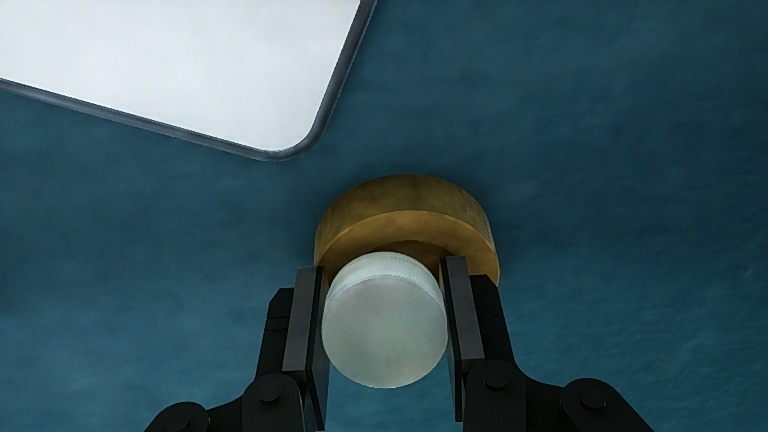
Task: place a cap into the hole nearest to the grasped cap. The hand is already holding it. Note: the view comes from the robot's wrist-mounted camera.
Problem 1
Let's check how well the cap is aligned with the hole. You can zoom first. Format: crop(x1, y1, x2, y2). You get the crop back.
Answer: crop(270, 142, 560, 432)
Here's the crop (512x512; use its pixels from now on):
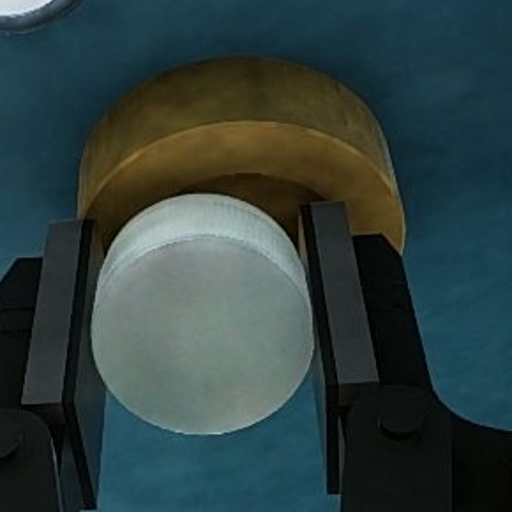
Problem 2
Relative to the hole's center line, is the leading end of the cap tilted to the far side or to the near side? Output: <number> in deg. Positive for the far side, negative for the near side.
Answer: 22
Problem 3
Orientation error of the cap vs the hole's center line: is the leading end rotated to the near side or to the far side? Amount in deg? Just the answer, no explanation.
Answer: Far side, 22°
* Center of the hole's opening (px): (241, 250)
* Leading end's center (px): (202, 286)
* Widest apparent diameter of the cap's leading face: 202 px
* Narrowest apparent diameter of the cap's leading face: 182 px
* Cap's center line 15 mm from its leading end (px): (202, 334)
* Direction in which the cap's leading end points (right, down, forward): [0.00, -0.32, 0.95]
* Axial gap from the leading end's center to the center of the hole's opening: 7.5 mm
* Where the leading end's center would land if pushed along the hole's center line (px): (200, 250)
